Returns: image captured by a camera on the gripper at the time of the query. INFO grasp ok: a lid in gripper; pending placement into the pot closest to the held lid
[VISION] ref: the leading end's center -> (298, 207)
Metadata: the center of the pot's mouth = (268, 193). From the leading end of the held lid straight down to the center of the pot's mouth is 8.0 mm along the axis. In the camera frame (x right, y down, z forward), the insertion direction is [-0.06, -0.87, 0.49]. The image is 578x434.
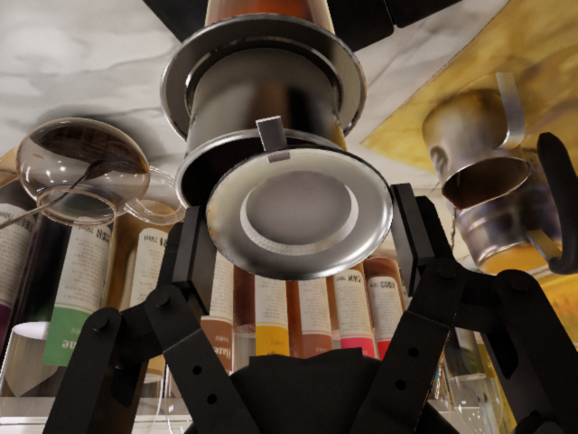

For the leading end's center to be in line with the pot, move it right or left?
Left

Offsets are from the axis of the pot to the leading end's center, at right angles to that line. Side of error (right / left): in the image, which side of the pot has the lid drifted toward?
Right

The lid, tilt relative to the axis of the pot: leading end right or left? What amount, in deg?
Right, 1°

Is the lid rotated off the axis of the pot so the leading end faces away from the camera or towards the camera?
Away

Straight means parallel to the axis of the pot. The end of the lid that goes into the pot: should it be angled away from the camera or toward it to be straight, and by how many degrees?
Toward the camera, 16°
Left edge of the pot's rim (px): (183, 198)
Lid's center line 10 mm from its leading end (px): (299, 225)
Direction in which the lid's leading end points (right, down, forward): [-0.03, -0.70, 0.71]
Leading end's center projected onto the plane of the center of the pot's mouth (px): (297, 190)
